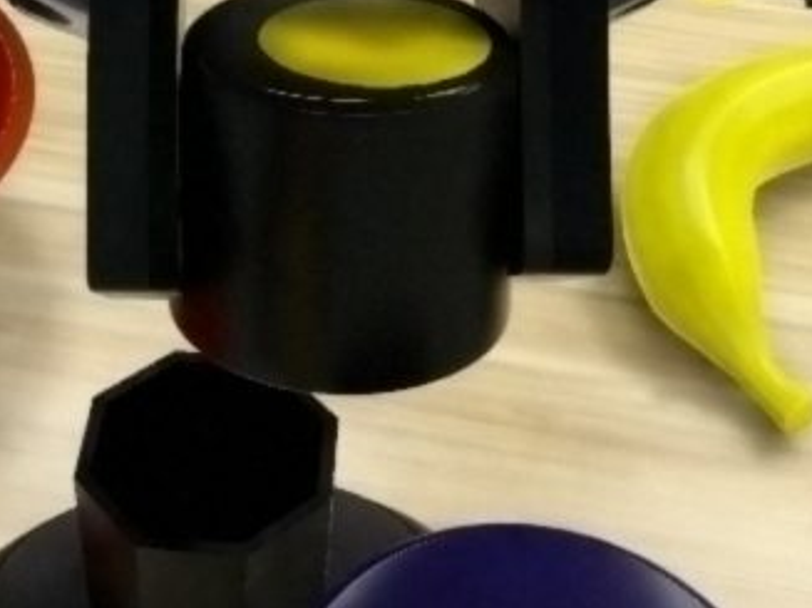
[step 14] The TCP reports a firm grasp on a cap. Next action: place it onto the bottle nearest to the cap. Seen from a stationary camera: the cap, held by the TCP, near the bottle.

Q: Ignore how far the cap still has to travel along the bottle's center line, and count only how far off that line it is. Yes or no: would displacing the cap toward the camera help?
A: Yes

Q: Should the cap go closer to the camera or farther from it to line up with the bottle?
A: Closer

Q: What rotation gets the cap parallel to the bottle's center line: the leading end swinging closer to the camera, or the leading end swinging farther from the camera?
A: farther

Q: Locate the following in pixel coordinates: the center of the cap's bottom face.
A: (338, 296)

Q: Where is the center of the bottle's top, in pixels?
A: (208, 447)

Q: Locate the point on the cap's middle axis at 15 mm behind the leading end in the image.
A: (344, 153)

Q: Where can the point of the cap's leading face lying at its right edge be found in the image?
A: (509, 299)

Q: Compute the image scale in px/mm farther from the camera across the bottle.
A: 8.1

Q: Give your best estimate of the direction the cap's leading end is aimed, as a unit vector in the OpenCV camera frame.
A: [-0.01, 0.85, 0.53]

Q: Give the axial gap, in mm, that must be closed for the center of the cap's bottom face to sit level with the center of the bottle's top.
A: 13.9 mm

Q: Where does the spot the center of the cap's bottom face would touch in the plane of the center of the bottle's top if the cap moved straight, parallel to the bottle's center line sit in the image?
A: (331, 393)
